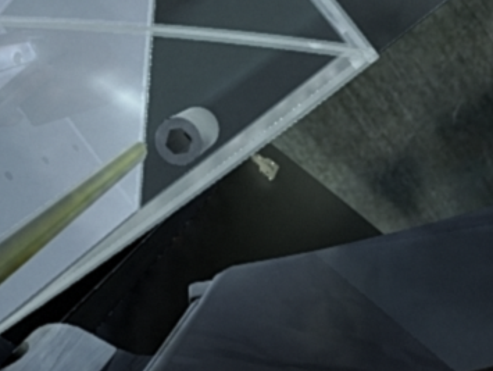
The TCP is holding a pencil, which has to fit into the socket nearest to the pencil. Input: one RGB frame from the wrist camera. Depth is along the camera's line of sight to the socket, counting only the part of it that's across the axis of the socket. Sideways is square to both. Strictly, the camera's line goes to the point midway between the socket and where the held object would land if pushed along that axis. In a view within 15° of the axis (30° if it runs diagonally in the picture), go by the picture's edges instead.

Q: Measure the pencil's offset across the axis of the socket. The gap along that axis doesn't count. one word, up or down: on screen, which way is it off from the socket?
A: up
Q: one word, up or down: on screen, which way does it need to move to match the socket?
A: down
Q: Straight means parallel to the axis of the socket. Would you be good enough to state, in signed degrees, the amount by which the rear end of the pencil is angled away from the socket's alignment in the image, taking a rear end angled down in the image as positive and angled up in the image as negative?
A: +3°
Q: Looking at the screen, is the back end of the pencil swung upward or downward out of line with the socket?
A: downward
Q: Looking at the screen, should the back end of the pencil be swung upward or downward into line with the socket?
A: upward
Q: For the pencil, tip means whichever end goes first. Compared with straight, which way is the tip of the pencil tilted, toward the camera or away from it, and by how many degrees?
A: Away from the camera, 3°
